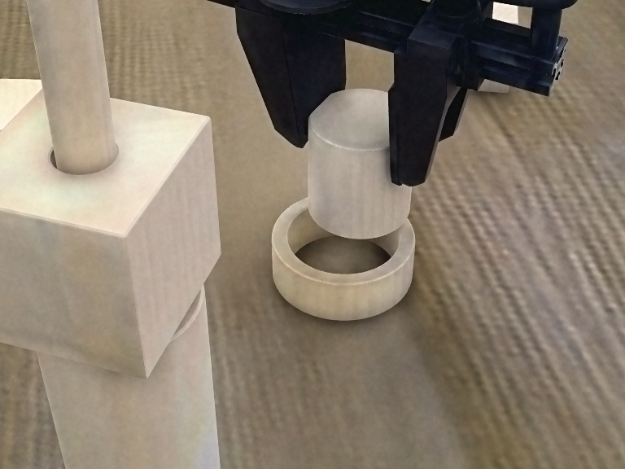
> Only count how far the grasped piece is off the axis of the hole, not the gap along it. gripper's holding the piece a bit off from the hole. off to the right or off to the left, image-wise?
to the right

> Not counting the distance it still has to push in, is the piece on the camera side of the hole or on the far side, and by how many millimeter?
On the far side, 3 mm.

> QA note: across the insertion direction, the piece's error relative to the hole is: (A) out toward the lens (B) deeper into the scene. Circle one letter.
B

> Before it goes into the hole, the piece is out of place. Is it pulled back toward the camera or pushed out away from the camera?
Pushed out
